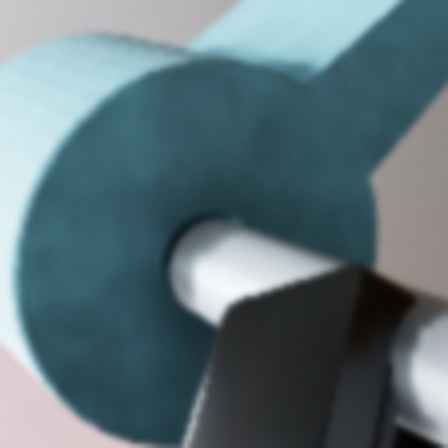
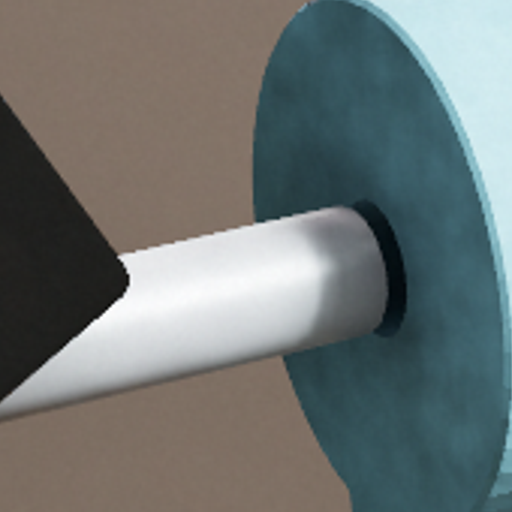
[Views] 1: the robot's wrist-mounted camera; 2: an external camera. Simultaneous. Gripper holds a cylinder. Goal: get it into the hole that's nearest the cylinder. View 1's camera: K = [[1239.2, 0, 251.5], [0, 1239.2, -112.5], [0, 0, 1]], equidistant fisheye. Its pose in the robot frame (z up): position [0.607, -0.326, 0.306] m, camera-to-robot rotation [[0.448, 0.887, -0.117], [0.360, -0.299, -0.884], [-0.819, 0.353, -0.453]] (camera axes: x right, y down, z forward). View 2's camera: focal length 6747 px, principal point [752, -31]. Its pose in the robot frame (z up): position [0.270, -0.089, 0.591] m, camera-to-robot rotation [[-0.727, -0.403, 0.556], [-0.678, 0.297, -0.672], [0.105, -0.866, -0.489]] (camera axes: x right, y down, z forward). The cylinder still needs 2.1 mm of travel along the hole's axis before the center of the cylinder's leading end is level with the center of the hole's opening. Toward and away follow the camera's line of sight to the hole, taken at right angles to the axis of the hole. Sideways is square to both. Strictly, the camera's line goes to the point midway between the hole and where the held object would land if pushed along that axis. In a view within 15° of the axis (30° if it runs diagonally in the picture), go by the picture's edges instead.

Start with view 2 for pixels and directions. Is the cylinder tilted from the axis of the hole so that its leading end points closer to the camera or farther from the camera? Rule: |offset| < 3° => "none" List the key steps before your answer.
Leading end at [354, 269]
20 mm back along its center line: [165, 314]
If it were straight, that would be at [157, 310]
The difference has a component of 6.4 px closer to the camera
At about 4.36 px/mm, that's 6.4 / 4.36 = 1.5 mm
Its back end leans asin(1.5 / 20) = 4° that way, so its leading end points farther from the camera
Answer: farther
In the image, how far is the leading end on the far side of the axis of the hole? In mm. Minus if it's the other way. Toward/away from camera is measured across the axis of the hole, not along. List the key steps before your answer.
View 2: leading end at [354, 269], hole at [374, 268]
View 1: leading end at [214, 266], hole at [210, 262]
Let g be the gap along the axis, d the offset away from view 2's camera, and s the offset downward in view 2
s ≈ -0.3 mm
In view 2 it looks 1.8 mm out along the axis: 0.91 g + 0.42 d = 1.8
In view 1 it looks 0.7 mm out along the axis: 0.51 g + 0.86 d = 0.7
Solving: g = 2.2 mm, d = -0.5 mm
Answer: -0.5
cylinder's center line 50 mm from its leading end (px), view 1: [443, 369]
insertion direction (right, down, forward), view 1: [-0.48, 0.02, 0.88]
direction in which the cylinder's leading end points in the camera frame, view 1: [-0.43, 0.08, 0.90]
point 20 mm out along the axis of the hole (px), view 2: [177, 309]
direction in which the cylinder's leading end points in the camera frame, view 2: [0.82, -0.18, 0.54]
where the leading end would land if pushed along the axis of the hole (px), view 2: [375, 265]
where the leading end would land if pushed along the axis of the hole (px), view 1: [206, 262]
